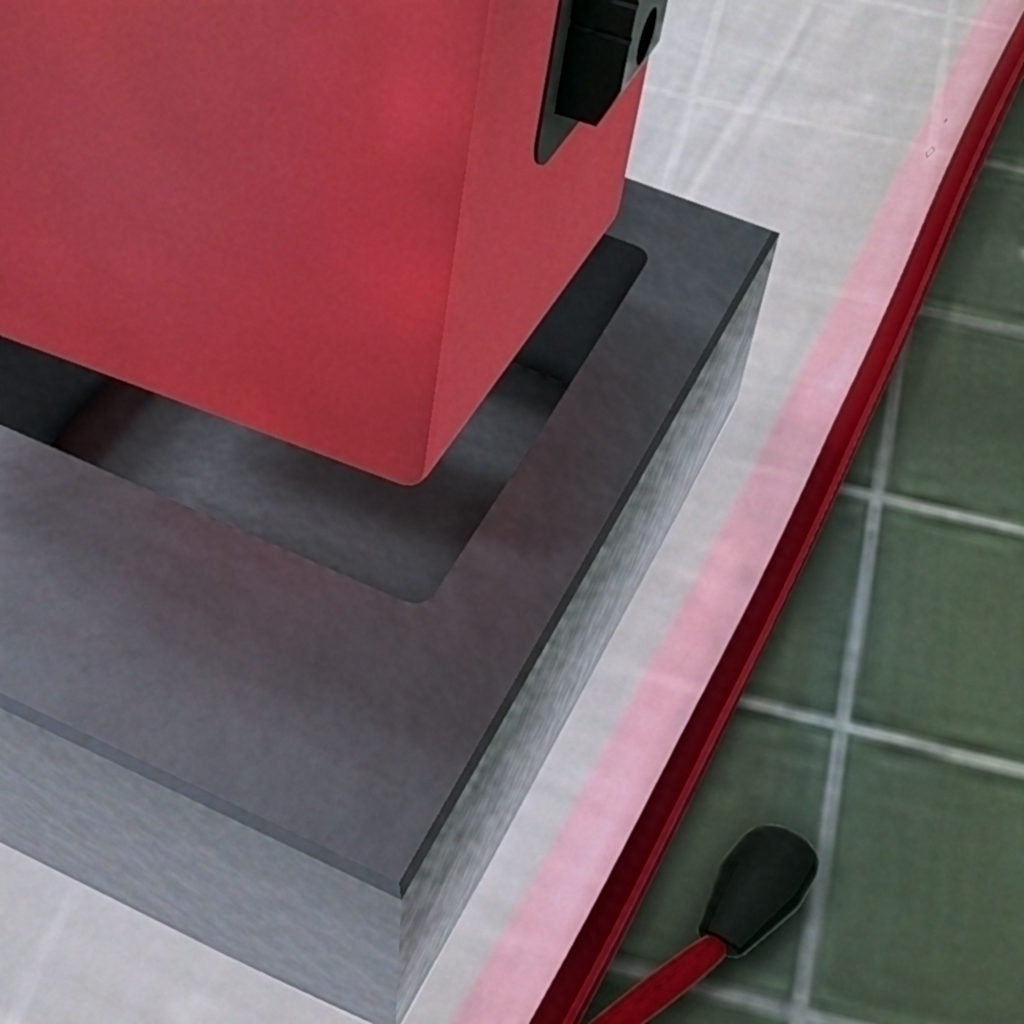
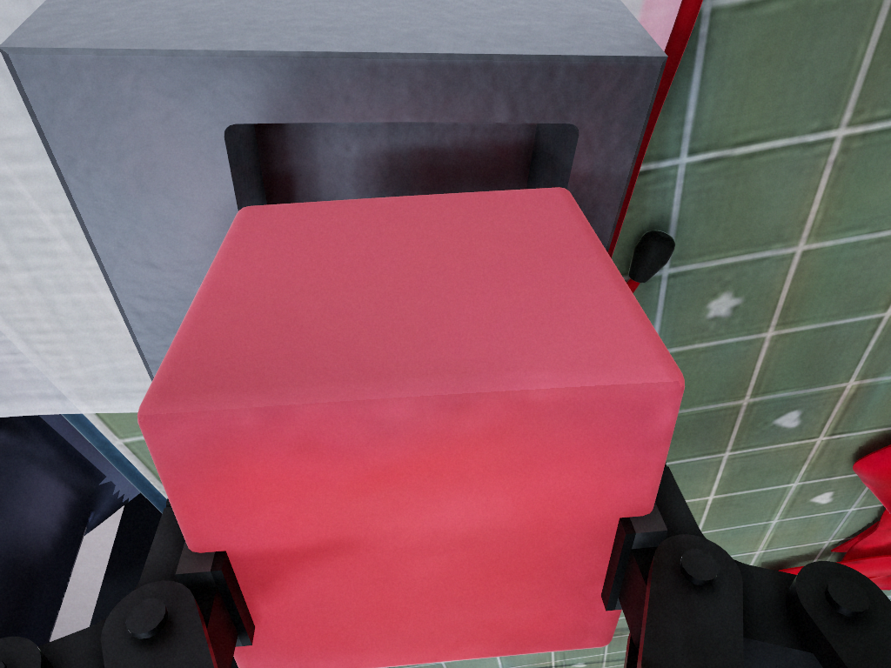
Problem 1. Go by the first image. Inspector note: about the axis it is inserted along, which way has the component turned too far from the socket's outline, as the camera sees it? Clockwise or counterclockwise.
counterclockwise
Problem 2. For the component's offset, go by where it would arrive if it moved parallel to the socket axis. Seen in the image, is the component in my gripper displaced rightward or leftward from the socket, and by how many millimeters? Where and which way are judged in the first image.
Leftward, 3 mm
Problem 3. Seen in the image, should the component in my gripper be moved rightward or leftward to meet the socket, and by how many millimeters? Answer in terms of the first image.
Rightward, 3 mm
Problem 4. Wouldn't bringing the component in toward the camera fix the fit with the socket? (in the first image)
No
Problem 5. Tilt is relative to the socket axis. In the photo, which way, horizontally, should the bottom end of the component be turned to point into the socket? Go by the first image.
Right
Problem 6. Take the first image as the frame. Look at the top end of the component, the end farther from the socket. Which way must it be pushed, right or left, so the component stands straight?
Left
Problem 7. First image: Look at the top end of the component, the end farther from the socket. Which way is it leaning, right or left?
Right
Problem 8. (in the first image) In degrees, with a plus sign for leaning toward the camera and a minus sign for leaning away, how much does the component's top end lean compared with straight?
-9°
